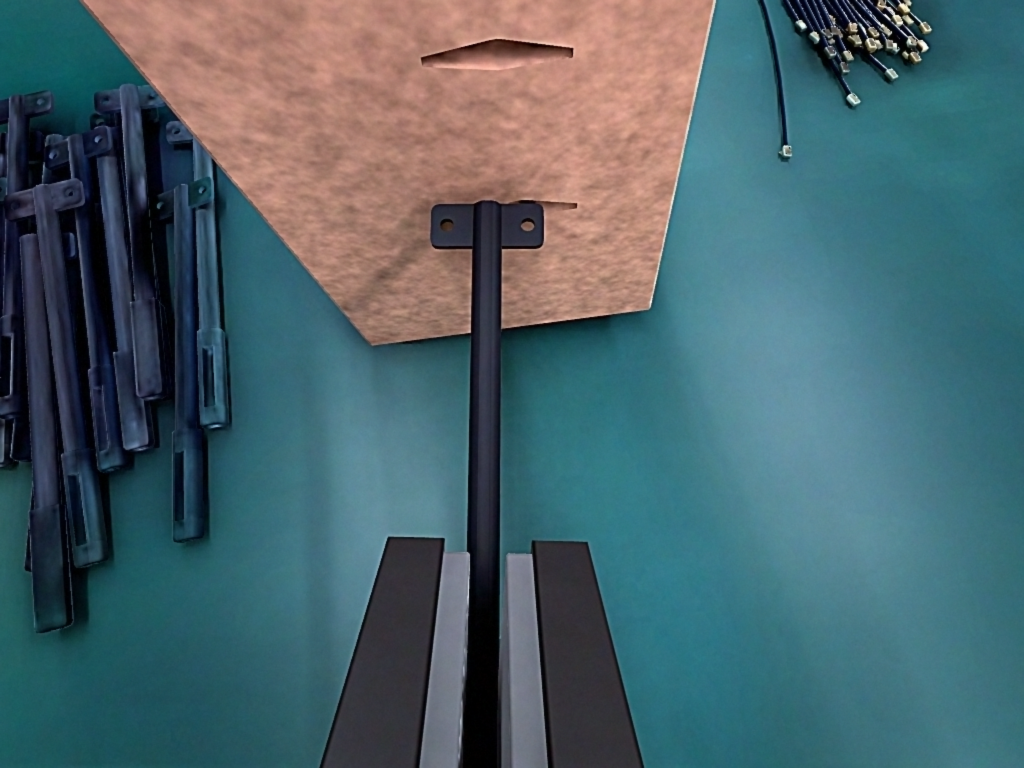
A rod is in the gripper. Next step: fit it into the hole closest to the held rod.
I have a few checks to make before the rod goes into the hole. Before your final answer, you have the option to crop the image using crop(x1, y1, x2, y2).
crop(180, 60, 800, 680)
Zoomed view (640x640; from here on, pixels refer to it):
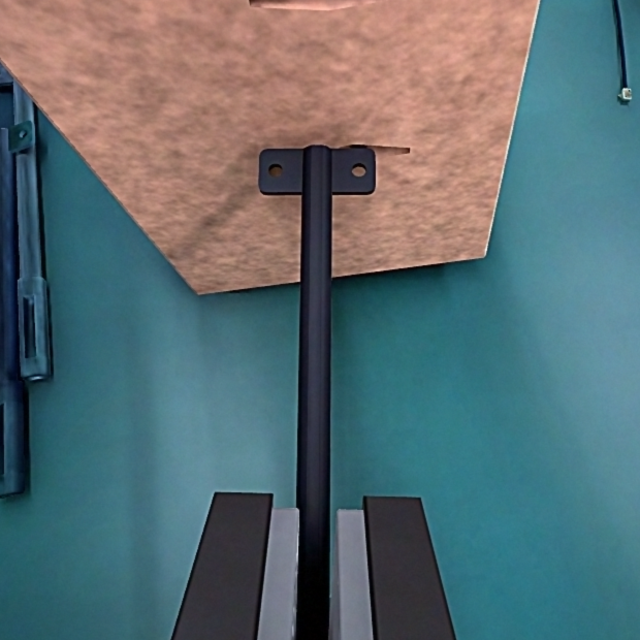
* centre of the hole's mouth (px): (353, 153)
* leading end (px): (317, 149)
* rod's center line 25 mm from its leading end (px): (315, 303)
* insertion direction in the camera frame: [-0.08, -0.93, 0.36]
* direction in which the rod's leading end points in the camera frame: [0.00, -0.98, 0.21]
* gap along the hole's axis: 3 mm
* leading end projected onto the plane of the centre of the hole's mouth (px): (315, 132)
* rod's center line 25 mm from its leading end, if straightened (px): (329, 293)
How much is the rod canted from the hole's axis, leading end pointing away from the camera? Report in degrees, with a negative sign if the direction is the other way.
-9
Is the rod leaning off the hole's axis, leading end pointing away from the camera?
no
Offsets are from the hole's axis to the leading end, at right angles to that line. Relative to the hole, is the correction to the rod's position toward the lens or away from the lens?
Away from the lens
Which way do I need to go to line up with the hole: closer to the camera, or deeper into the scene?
Deeper into the scene.
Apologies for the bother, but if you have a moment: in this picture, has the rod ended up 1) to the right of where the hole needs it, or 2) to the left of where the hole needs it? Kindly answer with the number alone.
2
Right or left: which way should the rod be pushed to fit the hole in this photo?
It should be pushed to the right.
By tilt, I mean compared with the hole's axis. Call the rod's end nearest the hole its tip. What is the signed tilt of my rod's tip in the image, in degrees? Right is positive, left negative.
5°
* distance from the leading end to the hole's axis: 8 mm
